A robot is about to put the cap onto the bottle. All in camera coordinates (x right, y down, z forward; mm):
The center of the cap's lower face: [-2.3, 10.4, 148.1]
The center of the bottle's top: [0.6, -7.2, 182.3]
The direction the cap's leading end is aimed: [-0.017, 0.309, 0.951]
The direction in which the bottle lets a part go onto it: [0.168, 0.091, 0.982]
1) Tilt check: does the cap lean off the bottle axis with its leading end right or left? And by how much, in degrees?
10° left
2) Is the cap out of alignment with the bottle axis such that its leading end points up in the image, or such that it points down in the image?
down
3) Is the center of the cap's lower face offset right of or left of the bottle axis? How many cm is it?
0.26 cm right
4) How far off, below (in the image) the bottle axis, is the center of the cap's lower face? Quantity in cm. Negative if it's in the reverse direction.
2.07
